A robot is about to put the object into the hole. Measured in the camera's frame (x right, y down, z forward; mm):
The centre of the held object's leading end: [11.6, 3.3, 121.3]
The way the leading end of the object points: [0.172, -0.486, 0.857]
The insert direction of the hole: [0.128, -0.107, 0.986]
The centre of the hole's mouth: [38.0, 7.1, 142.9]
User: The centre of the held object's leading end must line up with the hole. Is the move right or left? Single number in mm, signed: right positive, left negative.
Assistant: +23.5

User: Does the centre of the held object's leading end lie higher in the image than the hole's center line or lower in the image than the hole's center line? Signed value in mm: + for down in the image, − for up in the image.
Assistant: -6.1

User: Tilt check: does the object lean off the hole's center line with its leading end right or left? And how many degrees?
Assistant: right, 3°

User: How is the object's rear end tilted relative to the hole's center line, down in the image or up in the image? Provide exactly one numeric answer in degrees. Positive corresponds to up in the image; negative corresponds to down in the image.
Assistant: -23
